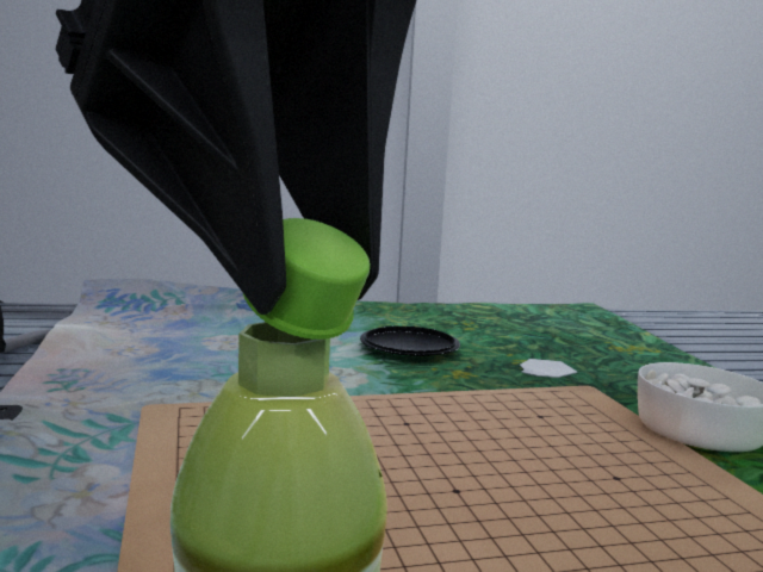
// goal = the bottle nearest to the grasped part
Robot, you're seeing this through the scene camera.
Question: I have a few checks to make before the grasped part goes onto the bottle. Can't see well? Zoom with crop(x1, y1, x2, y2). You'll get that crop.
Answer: crop(200, 190, 390, 380)
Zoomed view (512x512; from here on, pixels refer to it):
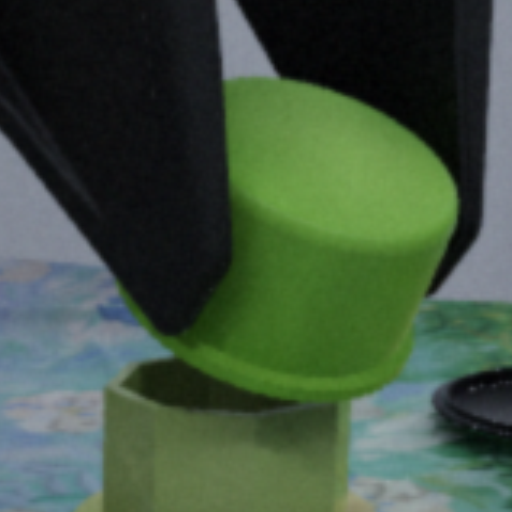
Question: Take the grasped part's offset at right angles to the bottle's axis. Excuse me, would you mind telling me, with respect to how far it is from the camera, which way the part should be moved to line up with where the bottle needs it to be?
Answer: Farther from the camera
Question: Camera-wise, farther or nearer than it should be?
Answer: Nearer
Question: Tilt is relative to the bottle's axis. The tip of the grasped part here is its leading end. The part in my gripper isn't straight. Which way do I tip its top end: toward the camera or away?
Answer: Away from the camera.
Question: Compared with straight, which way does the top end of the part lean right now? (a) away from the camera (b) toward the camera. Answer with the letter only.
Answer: b
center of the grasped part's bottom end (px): x=264, y=300
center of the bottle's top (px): x=229, y=382
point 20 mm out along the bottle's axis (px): x=234, y=200
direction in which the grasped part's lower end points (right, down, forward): [-0.37, 0.79, 0.49]
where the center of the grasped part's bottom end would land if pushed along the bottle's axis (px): x=261, y=390
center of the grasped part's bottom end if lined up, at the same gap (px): x=232, y=293
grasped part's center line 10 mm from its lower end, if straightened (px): x=267, y=207
